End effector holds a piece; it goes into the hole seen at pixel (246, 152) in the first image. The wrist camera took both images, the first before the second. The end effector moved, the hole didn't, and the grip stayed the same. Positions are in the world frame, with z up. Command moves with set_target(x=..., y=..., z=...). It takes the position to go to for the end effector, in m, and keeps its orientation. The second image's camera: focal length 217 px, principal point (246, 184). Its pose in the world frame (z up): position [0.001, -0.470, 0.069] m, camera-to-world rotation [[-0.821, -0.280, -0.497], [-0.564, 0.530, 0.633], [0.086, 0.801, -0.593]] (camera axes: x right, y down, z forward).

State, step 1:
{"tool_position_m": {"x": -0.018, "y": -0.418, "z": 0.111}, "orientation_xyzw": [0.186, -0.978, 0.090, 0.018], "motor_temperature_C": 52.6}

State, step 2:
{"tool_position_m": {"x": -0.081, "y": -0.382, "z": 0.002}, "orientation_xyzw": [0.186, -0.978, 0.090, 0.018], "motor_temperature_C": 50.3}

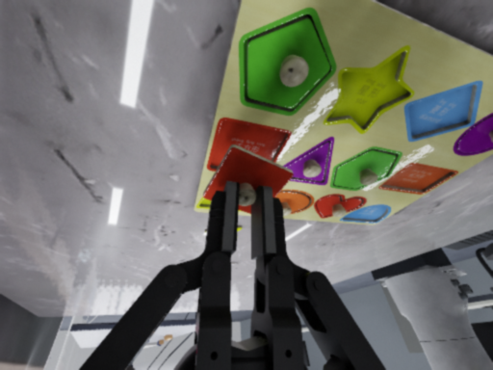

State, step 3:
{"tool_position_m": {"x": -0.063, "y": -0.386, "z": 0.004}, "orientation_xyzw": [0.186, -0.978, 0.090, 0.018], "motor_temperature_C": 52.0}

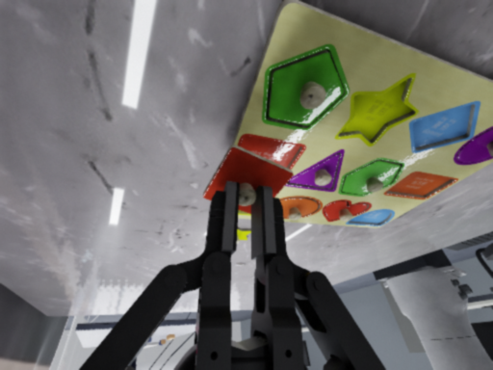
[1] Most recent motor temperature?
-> 52.0 C

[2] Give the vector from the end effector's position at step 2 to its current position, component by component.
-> {"x": 0.018, "y": -0.004, "z": 0.002}
